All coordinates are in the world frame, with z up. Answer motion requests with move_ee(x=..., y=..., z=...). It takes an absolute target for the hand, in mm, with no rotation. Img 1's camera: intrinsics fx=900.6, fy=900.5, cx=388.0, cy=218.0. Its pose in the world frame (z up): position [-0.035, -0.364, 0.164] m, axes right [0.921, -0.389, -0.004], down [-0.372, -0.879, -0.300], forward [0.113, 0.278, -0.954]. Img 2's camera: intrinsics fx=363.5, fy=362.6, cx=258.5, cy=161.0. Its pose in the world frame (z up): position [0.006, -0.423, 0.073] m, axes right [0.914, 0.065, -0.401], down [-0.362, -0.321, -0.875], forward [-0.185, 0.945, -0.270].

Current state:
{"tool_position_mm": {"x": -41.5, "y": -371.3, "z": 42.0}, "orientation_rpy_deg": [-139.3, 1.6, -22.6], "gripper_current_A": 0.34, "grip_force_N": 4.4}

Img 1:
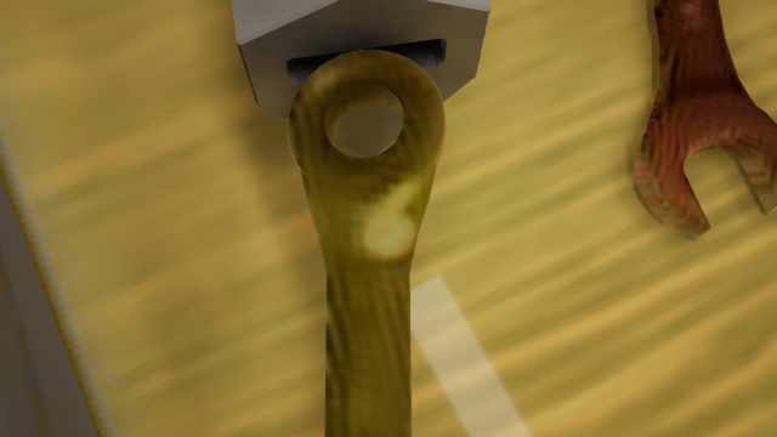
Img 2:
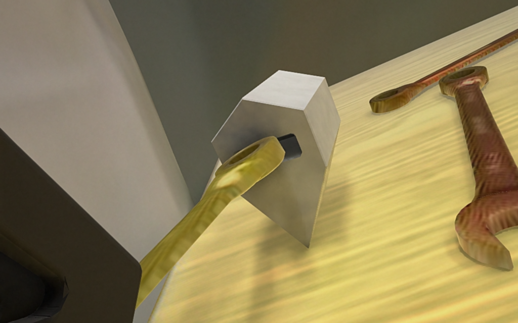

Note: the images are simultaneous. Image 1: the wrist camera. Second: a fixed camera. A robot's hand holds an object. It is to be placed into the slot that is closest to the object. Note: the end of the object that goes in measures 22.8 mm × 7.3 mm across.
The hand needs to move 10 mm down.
move_ee(x=-41.5, y=-371.3, z=32.0)

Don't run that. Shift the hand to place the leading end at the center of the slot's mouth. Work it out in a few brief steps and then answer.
Now at {"x": -41.5, "y": -371.3, "z": 42.0}
Move by {"x": -0.1, "y": 0.4, "z": -2.2}
x: -41.5 - 0.1 = -41.6
y: -371.3 + 0.4 = -370.9
z: 42.0 - 2.2 = 39.8
Final answer: move_ee(x=-41.6, y=-370.9, z=39.8)
